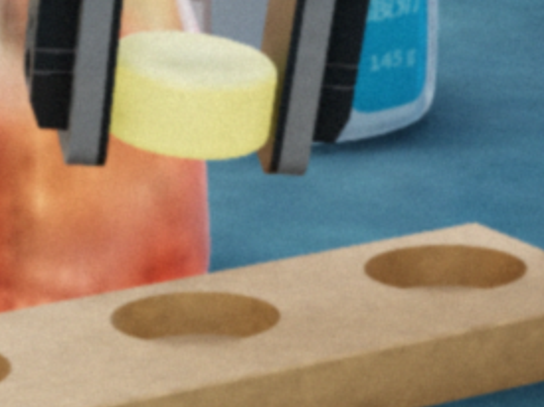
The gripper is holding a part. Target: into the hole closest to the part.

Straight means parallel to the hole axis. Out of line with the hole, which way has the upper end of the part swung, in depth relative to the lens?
Toward the lens
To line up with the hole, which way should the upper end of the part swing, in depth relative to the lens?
Away from the lens
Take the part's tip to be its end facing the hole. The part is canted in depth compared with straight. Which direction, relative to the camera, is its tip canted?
Away from the camera
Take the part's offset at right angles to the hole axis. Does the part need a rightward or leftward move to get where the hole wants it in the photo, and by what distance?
Rightward, 1.3 mm
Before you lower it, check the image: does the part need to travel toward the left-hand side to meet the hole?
No
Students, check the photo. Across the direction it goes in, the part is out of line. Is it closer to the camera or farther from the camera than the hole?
Closer
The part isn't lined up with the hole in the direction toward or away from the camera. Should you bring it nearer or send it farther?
Farther
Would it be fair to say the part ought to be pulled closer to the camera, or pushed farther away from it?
pushed
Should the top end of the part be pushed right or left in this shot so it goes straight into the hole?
Left.
